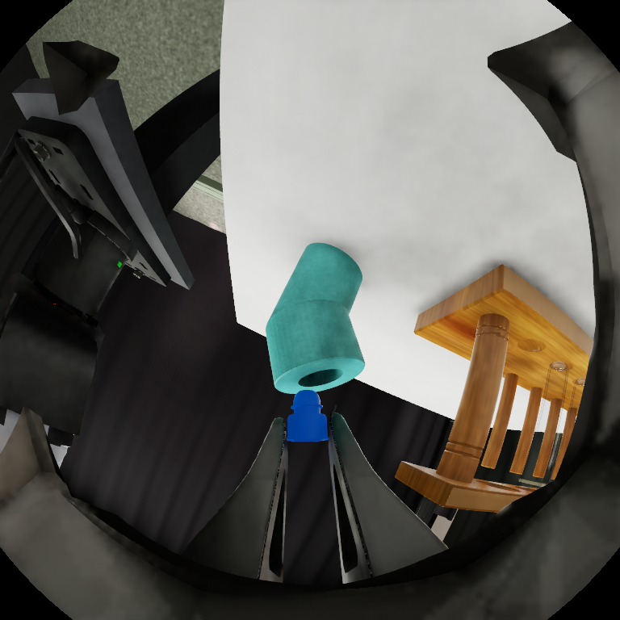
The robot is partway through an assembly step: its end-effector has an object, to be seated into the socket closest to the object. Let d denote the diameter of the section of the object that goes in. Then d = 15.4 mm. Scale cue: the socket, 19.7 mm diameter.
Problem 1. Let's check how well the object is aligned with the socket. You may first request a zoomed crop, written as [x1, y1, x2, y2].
[230, 320, 350, 440]
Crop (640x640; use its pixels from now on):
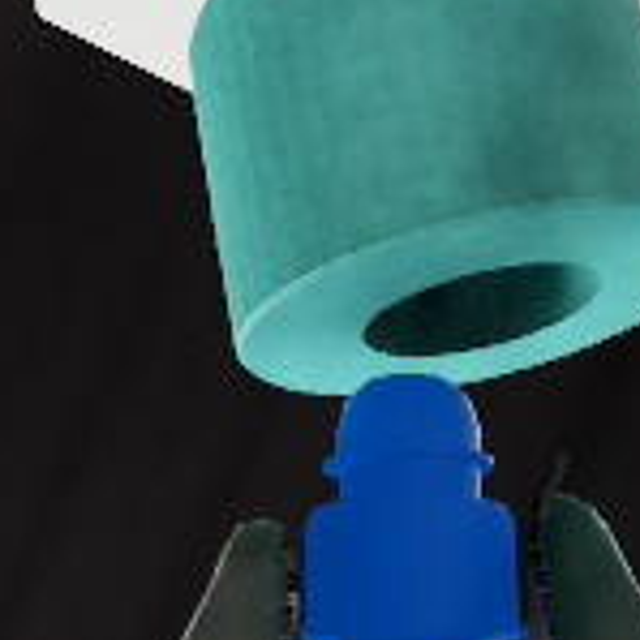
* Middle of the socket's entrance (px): (483, 313)
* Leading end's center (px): (407, 384)
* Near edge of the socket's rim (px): (477, 272)
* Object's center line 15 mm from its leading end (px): (411, 575)
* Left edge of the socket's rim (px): (362, 341)
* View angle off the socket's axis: 72 degrees
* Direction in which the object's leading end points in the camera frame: [-0.02, -0.85, 0.53]
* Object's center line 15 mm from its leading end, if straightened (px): (450, 570)
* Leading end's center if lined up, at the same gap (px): (498, 373)

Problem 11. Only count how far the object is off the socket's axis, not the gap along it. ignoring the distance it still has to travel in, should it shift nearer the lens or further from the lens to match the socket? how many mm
further from the lens, 3 mm

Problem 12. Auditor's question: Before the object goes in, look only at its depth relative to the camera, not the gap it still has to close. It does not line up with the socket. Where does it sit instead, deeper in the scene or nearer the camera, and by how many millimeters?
Nearer the camera, 3 mm

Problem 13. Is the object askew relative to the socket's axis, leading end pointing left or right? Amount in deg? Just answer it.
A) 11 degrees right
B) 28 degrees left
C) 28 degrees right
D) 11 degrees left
A

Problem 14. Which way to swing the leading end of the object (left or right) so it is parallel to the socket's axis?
Left

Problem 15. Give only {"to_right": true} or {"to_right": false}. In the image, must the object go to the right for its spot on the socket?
{"to_right": true}

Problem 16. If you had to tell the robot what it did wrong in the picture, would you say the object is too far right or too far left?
I'd say it's too far left.

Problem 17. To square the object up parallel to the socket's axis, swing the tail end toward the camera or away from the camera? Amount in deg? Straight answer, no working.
Toward, 1 degree
